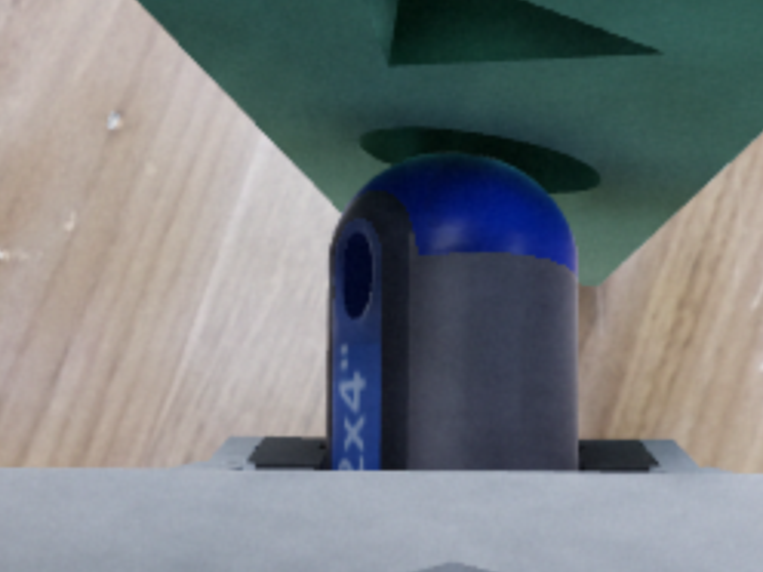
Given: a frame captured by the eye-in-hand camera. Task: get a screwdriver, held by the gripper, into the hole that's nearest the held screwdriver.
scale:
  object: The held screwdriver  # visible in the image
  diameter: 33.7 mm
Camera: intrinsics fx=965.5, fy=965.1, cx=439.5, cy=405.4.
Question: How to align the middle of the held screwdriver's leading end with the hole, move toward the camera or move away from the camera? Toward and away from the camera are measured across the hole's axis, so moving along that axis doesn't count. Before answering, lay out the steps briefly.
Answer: Leading end at (453, 165), hole at (479, 163)
Gap along the axis ≈ 1.6 mm
Pushed straight in, it lands at (455, 153)
Its miss has a component of 6.2 px toward the camera
Scale that way ≈ 1.57 px/mm
Offset = 6.2 / 1.57 = 3.9 mm
Final answer: away
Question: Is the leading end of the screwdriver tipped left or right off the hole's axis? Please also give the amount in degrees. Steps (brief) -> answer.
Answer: Leading end at (453, 165)
30 mm back along its center line: (452, 382)
If it were straight, that would be at (418, 380)
The difference has a component of 33.6 px right
At about 7.32 px/mm, that's 33.6 / 7.32 = 4.6 mm
Its tail end leans asin(4.6 / 30) = 9° that way, so its leading end points left
Final answer: left, 9°
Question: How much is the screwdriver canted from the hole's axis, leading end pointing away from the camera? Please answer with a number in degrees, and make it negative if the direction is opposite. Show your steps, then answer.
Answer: If it were straight, the screwdriver would be seen about 78° from end-on
It's seen about 71° from end-on
Its tail end leans 78 - 71 = 7° toward the camera, so its leading end points away from the camera
Final answer: +7
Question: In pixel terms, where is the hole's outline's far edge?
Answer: (474, 186)
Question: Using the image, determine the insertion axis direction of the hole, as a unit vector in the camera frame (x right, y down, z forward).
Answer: [0.16, -0.99, -0.04]
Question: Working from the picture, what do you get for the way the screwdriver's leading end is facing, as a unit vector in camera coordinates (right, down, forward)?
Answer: [0.01, -1.00, 0.09]
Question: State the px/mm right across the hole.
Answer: 7.1
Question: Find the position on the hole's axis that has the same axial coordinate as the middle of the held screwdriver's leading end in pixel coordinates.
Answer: (477, 175)
